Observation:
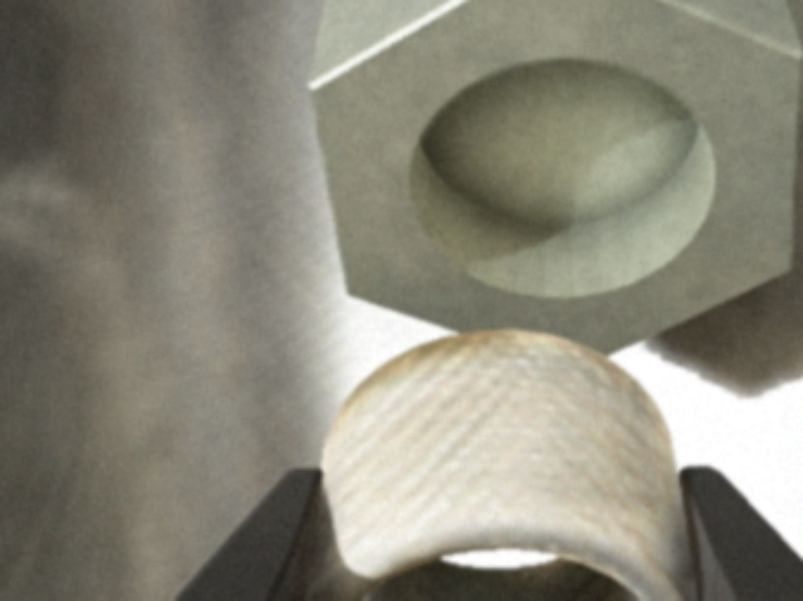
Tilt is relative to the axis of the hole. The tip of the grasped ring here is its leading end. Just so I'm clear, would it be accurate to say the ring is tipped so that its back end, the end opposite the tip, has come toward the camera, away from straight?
Yes

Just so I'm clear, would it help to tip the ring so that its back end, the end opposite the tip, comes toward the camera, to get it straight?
No

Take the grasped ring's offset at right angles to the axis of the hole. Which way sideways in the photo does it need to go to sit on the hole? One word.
right

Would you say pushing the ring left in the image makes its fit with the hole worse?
Yes

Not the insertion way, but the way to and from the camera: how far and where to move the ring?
0.7 mm closer to the camera
